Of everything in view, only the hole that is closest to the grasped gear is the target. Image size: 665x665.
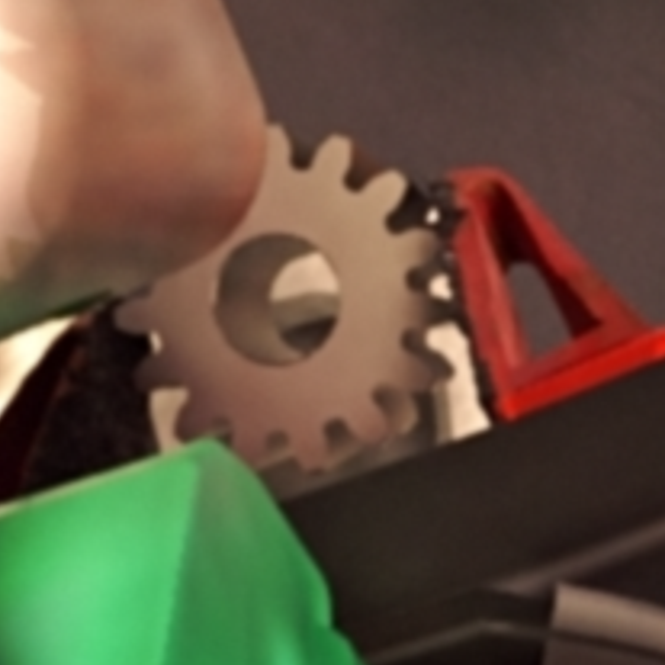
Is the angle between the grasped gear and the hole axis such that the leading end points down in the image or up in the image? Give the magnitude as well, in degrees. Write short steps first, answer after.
Leading end at (322, 305)
20 mm back along its center line: (286, 300)
If it were straight, that would be at (283, 282)
The difference has a component of 17.9 px down in the image
At about 7.97 px/mm, that's 17.9 / 7.97 = 2.2 mm
Its rear end leans asin(2.2 / 20) = 6° that way, so its leading end points up in the image
So: 6° up
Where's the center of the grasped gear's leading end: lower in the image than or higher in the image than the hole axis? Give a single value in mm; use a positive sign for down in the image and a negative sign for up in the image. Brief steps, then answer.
Leading end at (322, 305), hole at (316, 425)
Gap along the axis ≈ 43.0 mm
Pushed straight in, it lands at (380, 337)
Its miss has a component of 86.7 px up in the image
Scale that way ≈ 5.46 px/mm
Offset = 86.7 / 5.46 = 15.9 mm
So: -15.9
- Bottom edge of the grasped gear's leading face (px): (325, 453)
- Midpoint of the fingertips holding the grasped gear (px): (302, 279)
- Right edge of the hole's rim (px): (437, 424)
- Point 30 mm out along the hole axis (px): (267, 419)
